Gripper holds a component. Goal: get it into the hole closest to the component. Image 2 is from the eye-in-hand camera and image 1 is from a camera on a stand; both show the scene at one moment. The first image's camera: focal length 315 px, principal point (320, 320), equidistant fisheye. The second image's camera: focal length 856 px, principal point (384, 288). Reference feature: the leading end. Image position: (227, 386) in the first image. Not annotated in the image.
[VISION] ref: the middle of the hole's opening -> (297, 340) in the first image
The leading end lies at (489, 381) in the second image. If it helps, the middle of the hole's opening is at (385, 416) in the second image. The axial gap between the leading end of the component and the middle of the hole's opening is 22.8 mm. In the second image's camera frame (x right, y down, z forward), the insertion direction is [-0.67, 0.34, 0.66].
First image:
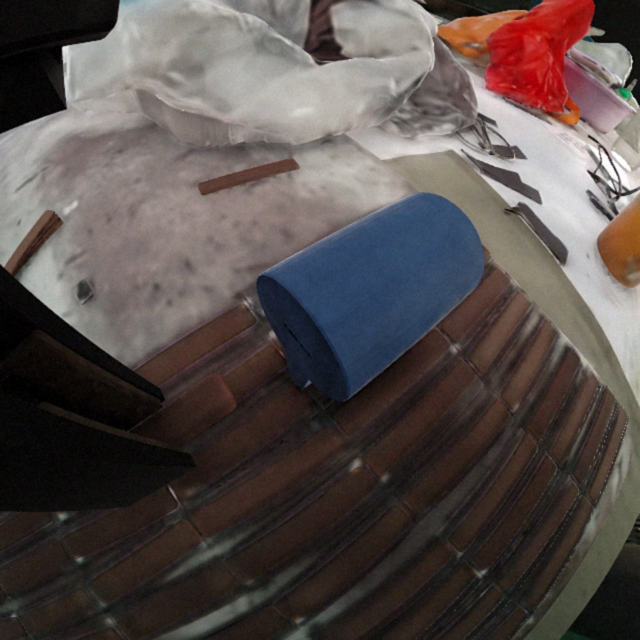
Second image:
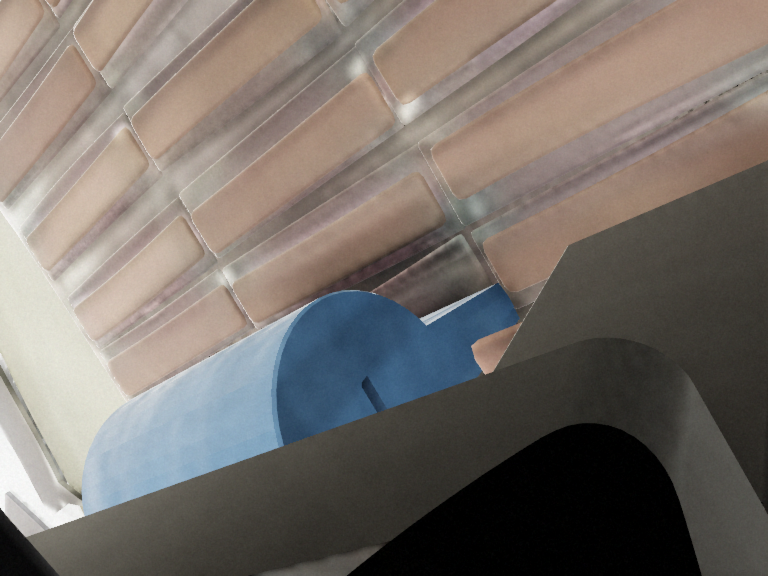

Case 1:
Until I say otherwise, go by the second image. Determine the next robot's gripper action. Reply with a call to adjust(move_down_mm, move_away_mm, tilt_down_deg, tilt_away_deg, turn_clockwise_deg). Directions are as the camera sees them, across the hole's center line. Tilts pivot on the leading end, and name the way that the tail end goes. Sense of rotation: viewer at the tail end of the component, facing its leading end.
adjust(-0.3, 2.0, 0, -9, 12)
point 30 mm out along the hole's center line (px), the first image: (206, 402)
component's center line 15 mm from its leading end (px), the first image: (182, 416)
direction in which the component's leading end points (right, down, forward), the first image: [0.82, -0.55, 0.19]
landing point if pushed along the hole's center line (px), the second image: (377, 421)
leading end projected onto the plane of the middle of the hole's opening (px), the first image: (298, 338)
